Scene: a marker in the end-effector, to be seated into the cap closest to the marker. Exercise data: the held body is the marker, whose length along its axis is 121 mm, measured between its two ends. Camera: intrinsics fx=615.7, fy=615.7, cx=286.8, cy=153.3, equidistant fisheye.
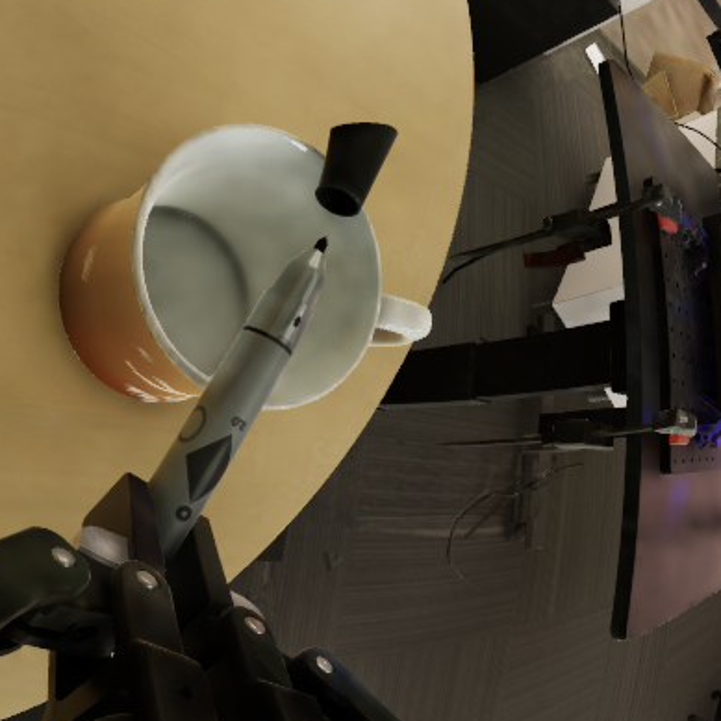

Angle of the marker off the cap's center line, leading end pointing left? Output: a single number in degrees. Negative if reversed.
-2
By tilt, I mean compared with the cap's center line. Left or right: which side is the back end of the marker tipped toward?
Left
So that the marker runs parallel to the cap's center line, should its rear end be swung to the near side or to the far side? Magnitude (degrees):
5° to the near side
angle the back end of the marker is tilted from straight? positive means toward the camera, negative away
-5°
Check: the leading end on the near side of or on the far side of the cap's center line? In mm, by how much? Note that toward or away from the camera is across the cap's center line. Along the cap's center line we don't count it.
13.1 mm to the near side
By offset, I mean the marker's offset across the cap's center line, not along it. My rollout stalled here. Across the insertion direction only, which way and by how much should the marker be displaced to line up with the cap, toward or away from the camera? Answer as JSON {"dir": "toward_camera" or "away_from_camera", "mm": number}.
{"dir": "away_from_camera", "mm": 13.1}
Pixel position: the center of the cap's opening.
(337, 201)
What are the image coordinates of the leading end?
(327, 234)
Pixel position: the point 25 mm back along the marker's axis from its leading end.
(287, 306)
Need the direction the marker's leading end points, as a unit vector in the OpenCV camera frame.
[0.47, -0.73, 0.51]
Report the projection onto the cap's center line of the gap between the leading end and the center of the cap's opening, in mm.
21.0
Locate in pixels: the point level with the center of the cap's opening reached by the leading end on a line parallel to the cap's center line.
(352, 182)
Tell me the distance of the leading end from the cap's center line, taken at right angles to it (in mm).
13.2
